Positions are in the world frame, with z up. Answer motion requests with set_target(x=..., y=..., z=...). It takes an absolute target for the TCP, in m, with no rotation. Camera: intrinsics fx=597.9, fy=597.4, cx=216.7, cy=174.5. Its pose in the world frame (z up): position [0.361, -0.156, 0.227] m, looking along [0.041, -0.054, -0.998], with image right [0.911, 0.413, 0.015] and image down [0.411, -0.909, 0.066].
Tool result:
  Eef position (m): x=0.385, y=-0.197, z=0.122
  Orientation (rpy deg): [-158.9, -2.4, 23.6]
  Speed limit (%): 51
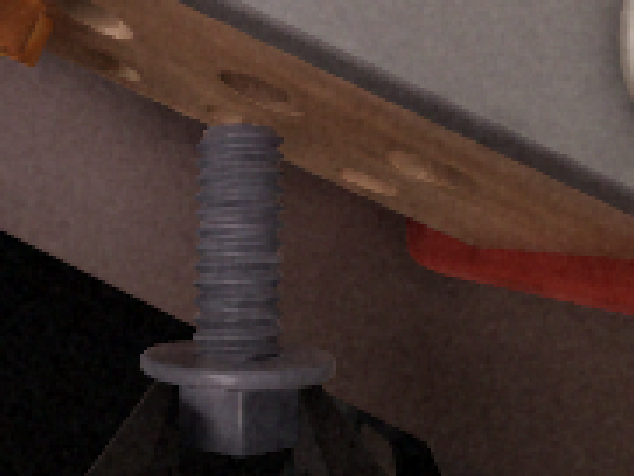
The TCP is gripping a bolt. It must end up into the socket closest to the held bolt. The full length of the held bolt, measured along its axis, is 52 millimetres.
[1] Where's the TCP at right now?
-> x=0.385, y=-0.197, z=0.122
